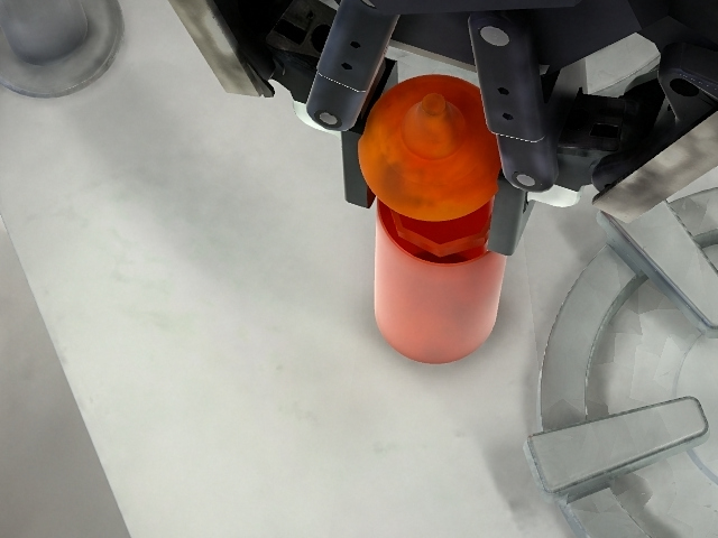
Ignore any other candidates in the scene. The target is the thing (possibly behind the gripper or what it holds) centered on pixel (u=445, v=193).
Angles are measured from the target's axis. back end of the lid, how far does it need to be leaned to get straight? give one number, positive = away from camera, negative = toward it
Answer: +4°
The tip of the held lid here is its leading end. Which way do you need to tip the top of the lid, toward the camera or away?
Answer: away
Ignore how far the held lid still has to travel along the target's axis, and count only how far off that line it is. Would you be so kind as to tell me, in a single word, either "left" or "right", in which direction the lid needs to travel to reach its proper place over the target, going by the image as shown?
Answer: right
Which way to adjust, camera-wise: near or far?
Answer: Far.
